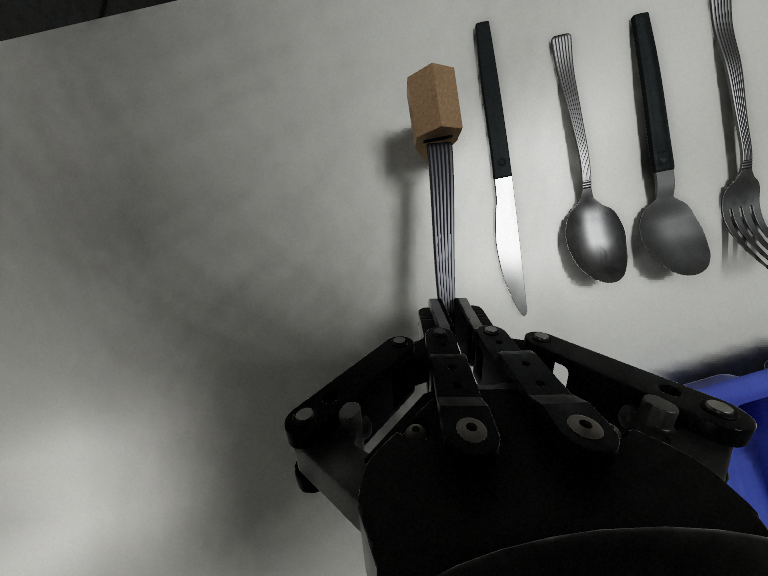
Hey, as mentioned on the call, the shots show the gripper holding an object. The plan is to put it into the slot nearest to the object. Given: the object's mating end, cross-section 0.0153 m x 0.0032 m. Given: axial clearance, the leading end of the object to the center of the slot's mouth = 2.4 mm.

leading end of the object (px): [439, 142]
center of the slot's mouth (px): [437, 139]
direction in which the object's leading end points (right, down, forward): [-0.03, -1.00, 0.06]
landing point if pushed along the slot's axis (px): [438, 138]
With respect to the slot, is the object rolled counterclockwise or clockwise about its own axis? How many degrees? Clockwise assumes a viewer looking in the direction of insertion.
clockwise, 1 degree
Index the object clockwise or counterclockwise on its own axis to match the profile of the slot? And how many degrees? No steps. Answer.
counterclockwise, 1 degree
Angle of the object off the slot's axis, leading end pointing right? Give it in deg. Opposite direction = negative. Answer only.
6
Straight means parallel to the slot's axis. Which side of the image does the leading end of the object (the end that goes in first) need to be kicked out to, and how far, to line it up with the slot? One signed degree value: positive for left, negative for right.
6°
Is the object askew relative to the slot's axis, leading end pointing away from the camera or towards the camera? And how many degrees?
away, 8 degrees
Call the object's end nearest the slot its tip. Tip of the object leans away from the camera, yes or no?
Yes
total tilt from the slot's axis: 10 degrees
